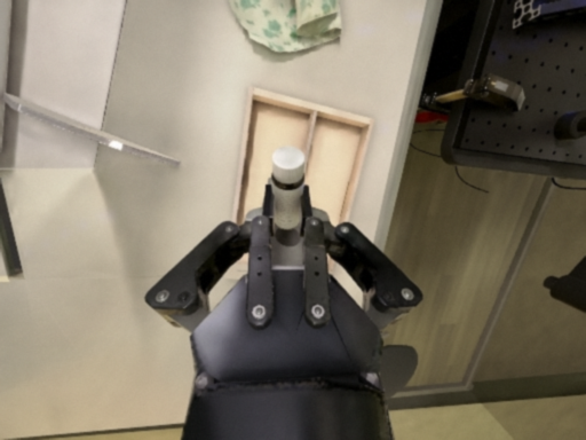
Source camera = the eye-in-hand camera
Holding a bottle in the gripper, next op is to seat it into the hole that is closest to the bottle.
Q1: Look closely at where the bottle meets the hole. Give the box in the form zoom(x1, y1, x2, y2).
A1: zoom(200, 150, 360, 310)
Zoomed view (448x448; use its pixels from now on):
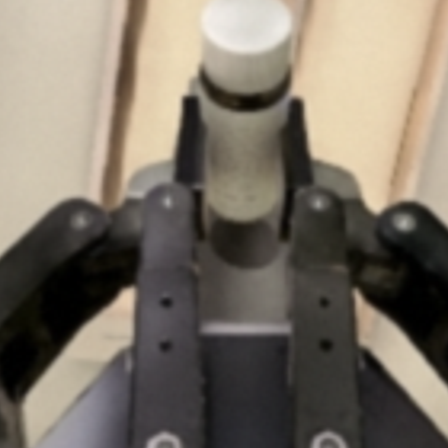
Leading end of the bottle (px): (242, 194)
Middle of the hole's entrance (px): (244, 239)
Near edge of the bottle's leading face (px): (232, 224)
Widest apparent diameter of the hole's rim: 73 px
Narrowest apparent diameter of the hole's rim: 55 px
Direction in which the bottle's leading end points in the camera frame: [-0.04, 0.51, 0.86]
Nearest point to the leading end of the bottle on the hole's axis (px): (258, 201)
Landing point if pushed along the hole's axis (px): (229, 233)
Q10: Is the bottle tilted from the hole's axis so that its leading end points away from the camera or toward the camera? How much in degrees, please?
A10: Away, 15.2°
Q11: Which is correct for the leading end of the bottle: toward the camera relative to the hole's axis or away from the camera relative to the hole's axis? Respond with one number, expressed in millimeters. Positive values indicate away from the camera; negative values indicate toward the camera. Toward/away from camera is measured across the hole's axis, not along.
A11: +0.5
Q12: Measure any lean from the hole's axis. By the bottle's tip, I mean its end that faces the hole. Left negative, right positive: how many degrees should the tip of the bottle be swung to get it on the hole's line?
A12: -8.1°
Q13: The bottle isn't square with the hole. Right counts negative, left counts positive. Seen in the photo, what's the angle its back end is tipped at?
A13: 8.1°
